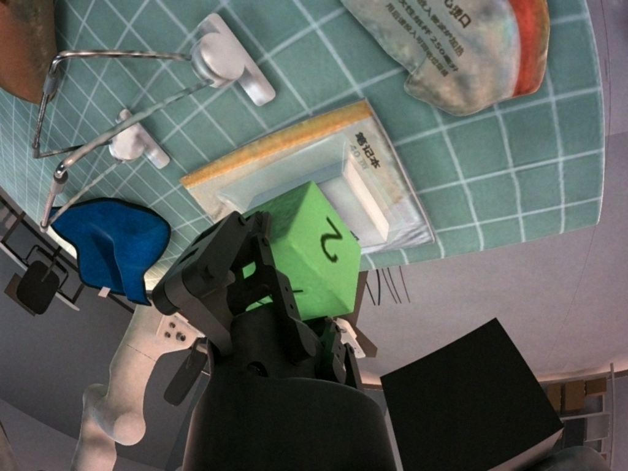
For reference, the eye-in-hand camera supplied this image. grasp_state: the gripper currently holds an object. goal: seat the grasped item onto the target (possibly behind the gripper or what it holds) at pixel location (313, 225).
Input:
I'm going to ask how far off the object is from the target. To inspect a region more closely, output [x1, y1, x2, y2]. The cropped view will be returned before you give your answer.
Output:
[180, 50, 480, 350]
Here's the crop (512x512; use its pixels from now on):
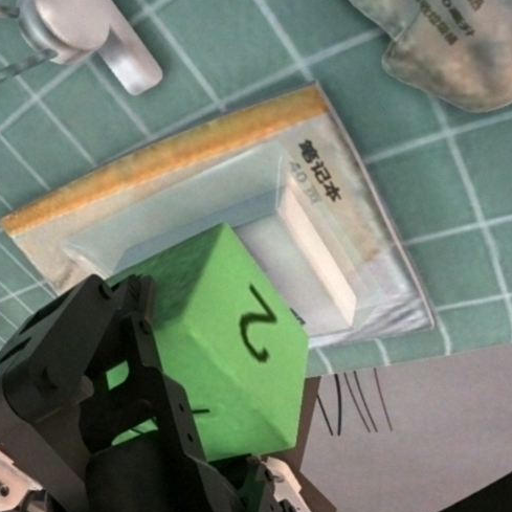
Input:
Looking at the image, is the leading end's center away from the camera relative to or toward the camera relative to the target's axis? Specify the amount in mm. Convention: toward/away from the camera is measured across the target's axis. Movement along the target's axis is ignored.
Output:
6 mm toward
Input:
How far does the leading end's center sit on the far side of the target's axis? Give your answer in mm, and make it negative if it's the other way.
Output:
-6
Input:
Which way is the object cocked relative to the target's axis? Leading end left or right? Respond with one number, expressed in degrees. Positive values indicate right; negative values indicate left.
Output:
-1
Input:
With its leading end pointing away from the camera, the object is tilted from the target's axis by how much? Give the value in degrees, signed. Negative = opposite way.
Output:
+14
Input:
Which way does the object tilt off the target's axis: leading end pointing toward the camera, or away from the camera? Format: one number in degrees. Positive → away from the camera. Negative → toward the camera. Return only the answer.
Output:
+14
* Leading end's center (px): (203, 308)
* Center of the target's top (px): (226, 298)
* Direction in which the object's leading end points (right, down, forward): [0.20, -0.61, 0.77]
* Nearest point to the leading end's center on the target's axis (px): (217, 322)
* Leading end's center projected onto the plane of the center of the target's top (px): (212, 284)
